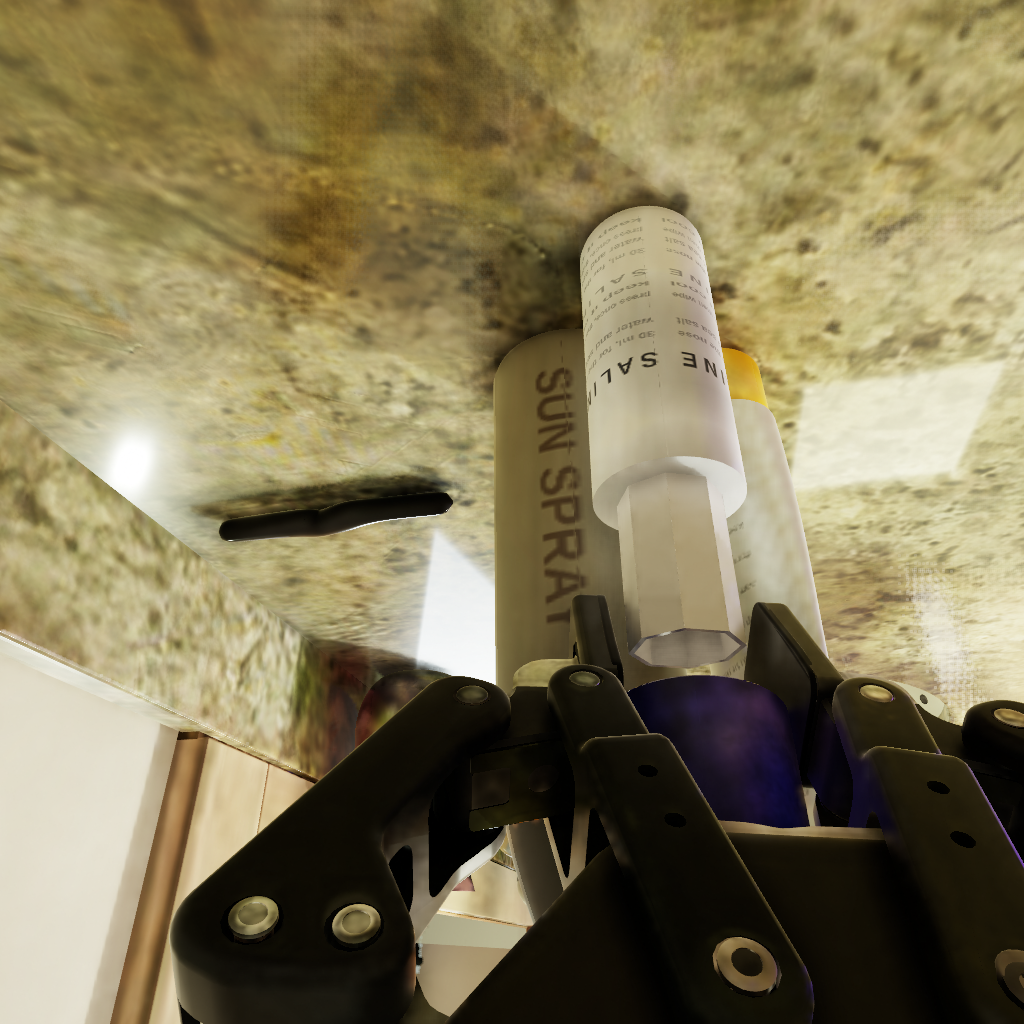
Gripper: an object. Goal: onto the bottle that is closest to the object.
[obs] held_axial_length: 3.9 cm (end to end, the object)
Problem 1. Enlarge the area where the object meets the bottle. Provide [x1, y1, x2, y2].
[550, 530, 840, 820]
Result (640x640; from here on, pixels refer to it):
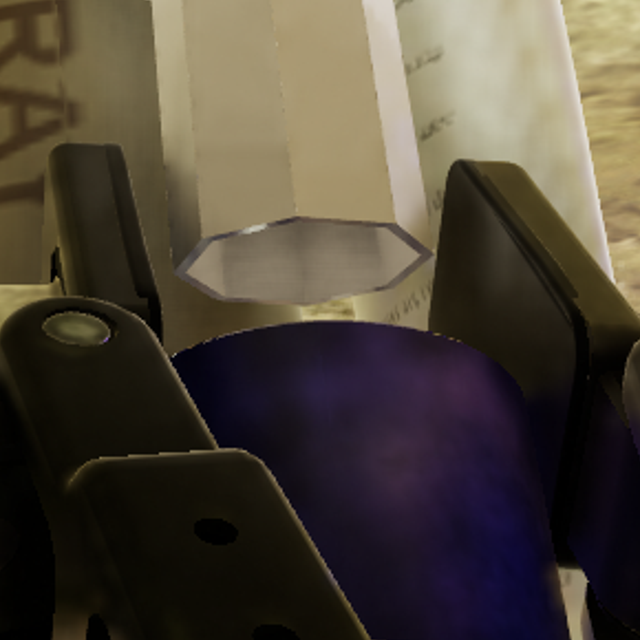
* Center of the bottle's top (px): [300, 264]
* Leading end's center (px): [317, 420]
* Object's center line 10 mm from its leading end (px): [330, 528]
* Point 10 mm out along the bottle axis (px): [313, 370]
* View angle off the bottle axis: 69.9°
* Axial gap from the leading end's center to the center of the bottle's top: 0.014 m
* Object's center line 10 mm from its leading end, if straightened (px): [331, 536]
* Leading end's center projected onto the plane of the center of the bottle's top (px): [299, 265]
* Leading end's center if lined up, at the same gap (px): [319, 418]

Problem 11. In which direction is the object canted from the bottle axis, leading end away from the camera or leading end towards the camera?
Away

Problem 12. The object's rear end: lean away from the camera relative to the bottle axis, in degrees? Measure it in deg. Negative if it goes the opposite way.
-12.2

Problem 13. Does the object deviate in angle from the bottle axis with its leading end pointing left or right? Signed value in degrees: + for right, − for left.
0.1

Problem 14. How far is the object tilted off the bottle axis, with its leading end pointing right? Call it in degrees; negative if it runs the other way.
0.1

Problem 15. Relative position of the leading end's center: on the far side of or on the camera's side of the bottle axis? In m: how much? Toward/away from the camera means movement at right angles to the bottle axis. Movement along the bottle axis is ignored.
0.000 m
